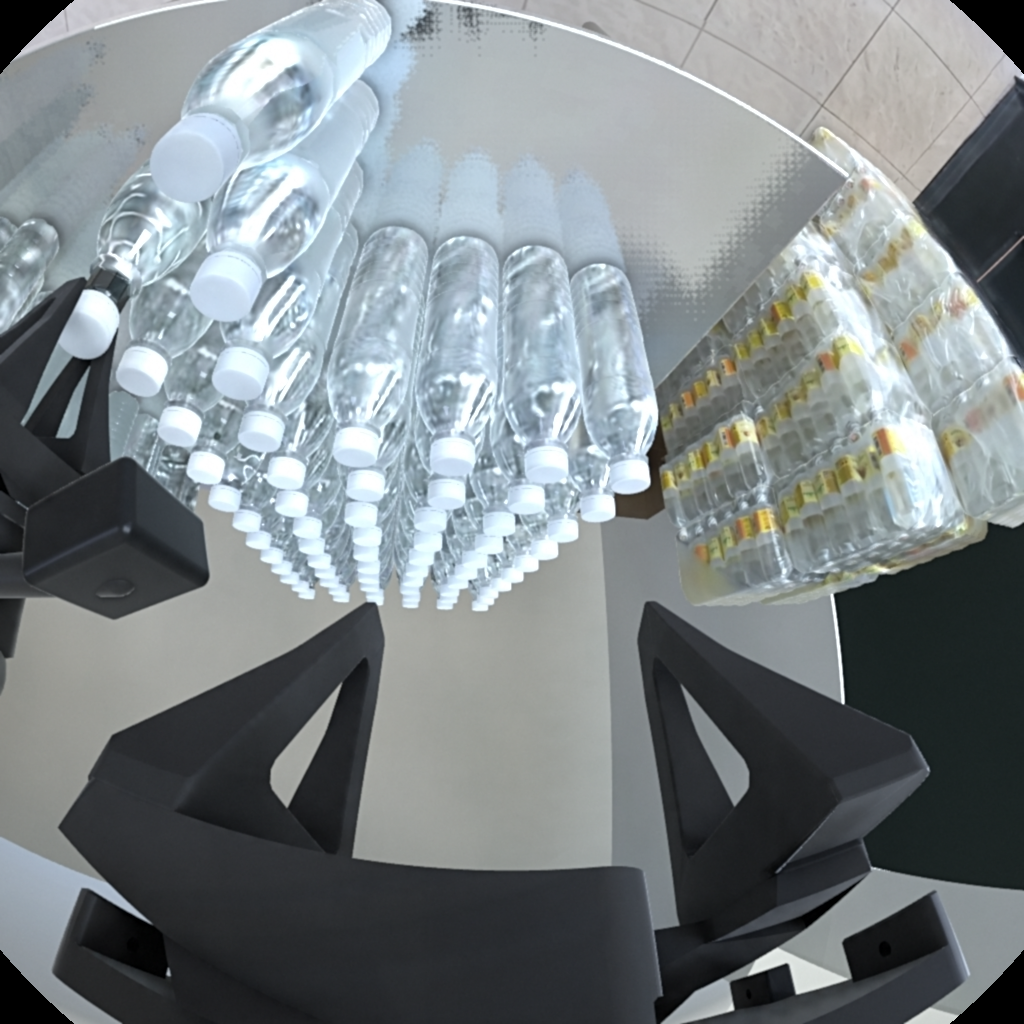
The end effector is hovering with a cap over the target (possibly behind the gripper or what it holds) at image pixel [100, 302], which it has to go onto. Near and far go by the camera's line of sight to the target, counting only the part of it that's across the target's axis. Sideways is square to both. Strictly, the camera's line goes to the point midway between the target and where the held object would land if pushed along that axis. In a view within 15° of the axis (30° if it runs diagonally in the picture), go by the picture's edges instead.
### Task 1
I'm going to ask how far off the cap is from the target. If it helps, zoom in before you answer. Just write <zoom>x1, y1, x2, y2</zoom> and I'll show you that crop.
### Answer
<zoom>40, 280, 140, 380</zoom>
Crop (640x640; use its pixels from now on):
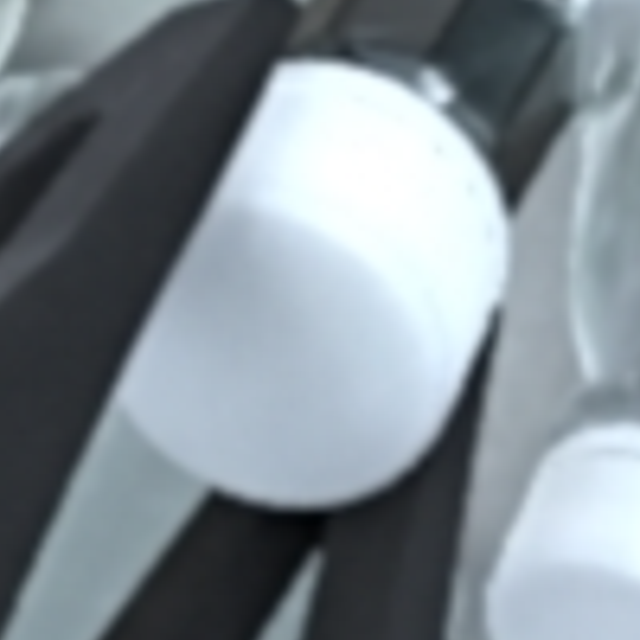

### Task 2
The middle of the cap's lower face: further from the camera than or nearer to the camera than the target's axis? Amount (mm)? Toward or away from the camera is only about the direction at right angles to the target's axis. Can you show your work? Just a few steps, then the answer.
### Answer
Leading end at x=335, y=221, target at x=386, y=142
Gap along the axis ≈ 6.6 mm
Pushed straight on, it lands at x=376, y=151
Its miss has a component of 13.0 px further from the camera
Scale that way ≈ 8.22 px/mm
Offset = 13.0 / 8.22 = 1.6 mm
=> 1.6 mm further

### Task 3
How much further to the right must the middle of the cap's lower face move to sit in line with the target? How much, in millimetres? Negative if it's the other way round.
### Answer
0.4

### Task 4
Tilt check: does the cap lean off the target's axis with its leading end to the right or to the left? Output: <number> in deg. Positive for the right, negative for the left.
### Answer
-2

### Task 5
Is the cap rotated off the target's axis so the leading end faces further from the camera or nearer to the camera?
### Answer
further

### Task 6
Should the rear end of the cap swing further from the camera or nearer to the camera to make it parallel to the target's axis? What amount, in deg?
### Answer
12° further

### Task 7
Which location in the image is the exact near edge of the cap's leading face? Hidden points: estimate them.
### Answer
x=413, y=86

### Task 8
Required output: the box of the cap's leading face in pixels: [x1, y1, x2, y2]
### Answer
[166, 58, 510, 371]

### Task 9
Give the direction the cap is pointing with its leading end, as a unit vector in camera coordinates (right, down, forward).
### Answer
[-0.21, -0.89, 0.41]

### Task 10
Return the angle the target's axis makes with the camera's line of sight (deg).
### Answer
56

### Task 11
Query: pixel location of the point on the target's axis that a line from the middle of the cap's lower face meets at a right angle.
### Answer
x=345, y=213
